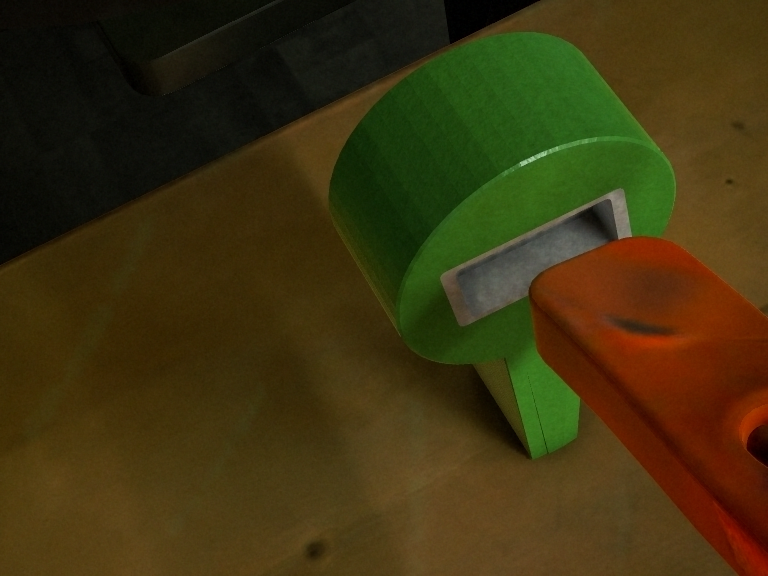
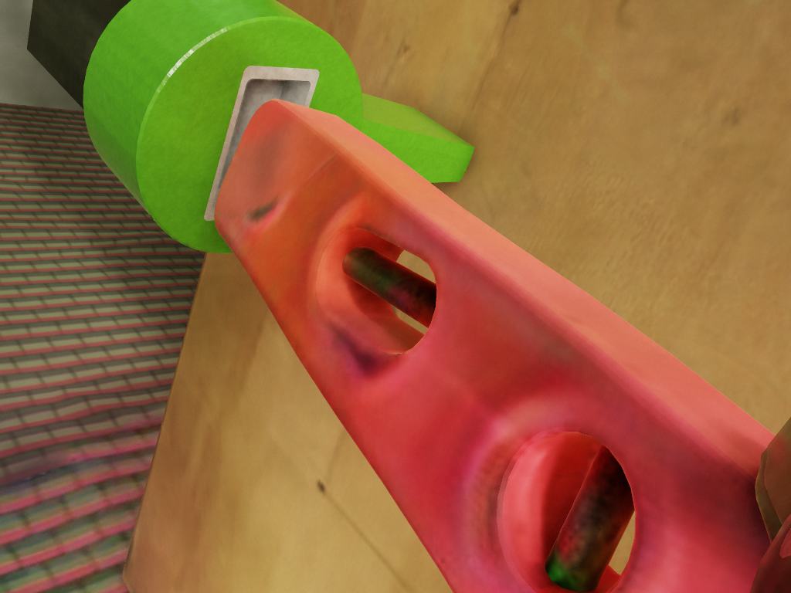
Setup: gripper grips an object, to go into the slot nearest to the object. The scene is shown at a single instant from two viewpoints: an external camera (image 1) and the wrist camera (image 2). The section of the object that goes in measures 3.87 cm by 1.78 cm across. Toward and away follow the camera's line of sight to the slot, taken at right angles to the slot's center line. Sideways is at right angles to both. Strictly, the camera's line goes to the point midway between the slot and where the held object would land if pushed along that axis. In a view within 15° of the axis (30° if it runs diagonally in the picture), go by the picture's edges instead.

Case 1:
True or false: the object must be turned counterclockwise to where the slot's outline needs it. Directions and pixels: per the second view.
True
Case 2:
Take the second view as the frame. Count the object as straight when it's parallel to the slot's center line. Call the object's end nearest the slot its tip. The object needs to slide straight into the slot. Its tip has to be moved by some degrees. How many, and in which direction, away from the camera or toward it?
13 degrees, toward the camera.
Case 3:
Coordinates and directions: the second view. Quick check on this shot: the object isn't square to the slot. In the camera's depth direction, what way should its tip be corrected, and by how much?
Toward the camera, 13°
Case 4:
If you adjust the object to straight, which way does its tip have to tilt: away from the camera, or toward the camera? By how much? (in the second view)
Toward the camera, 13 degrees
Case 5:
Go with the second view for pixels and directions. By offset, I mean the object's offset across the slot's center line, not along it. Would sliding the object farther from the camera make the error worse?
No
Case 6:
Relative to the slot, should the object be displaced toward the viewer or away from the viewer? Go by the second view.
Away from the viewer
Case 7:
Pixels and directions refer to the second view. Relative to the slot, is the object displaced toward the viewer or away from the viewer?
Toward the viewer
